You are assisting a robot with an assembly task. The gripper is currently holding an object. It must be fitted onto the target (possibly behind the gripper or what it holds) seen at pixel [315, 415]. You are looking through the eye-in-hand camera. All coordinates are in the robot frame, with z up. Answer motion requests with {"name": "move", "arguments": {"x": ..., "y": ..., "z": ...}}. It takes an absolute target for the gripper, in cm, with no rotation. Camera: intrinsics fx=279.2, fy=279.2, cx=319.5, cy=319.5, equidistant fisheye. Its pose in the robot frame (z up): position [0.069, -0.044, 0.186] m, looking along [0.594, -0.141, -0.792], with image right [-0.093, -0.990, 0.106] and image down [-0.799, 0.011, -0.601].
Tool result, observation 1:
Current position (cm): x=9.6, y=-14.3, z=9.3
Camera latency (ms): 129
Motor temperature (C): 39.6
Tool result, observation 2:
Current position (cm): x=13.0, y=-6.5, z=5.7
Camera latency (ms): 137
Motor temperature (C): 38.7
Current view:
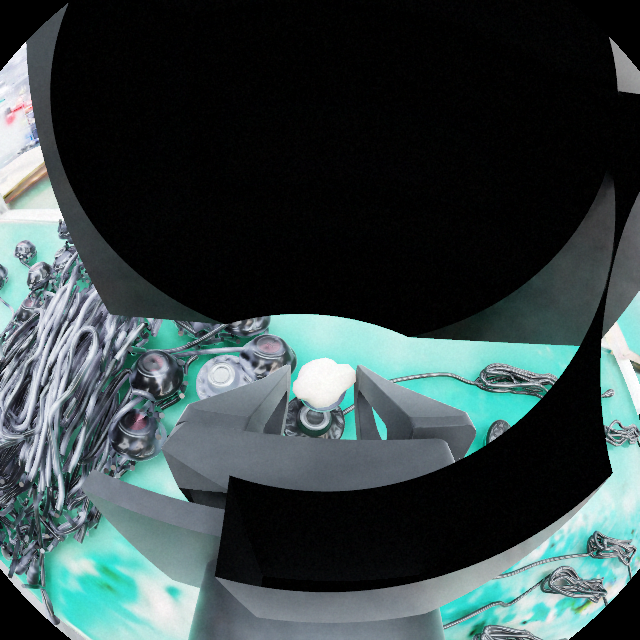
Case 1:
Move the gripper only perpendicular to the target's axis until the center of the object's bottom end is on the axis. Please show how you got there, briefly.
Now at x=13.0, y=-6.5, z=5.7
Move by x=-0.6, y=0.2, z=0.0
x: 13.0 - 0.6 = 12.4
y: -6.5 + 0.2 = -6.3
z: 5.7 + 0.0 = 5.7
So: {"name": "move", "arguments": {"x": 12.4, "y": -6.3, "z": 5.7}}

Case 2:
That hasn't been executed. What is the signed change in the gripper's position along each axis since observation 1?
x=3.4, y=7.8, z=-3.6

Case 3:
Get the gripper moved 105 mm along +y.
{"name": "move", "arguments": {"x": 13.0, "y": 4.0, "z": 5.7}}

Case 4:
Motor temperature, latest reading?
38.7 C
